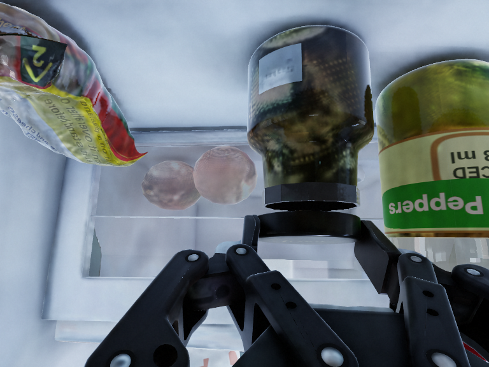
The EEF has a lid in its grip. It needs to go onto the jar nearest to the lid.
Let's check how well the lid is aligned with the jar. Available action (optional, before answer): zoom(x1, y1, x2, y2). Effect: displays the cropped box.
zoom(200, 120, 400, 320)
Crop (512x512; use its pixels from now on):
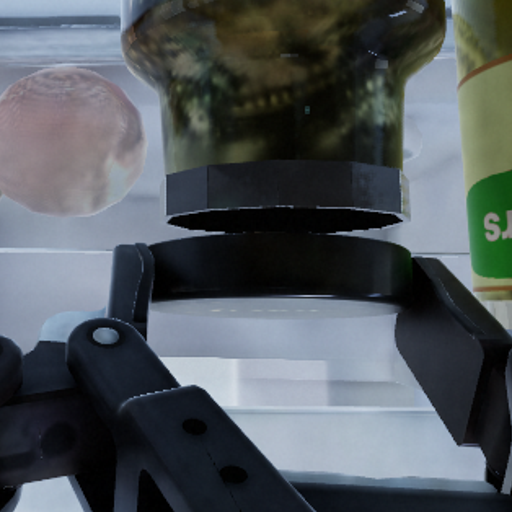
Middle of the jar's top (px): (280, 222)
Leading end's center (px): (268, 255)
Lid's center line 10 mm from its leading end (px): (270, 301)
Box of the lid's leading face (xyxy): [136, 231, 410, 272]
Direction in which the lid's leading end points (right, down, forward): [0.03, -0.96, 0.27]
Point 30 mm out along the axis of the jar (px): (284, 366)
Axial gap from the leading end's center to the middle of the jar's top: 6.6 mm
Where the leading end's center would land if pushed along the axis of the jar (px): (268, 225)
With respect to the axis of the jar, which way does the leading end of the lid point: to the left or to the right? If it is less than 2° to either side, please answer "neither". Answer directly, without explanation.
neither
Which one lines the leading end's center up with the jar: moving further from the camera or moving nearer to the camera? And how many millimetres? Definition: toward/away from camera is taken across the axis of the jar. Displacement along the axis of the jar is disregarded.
Can't tell exactly from this view: somewhere between 14.0 mm nearer and 0.0 mm. I'd look again from closer, or from another side.
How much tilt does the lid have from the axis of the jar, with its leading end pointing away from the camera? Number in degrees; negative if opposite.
4.4
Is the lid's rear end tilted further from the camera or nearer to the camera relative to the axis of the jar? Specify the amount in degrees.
4.4° nearer
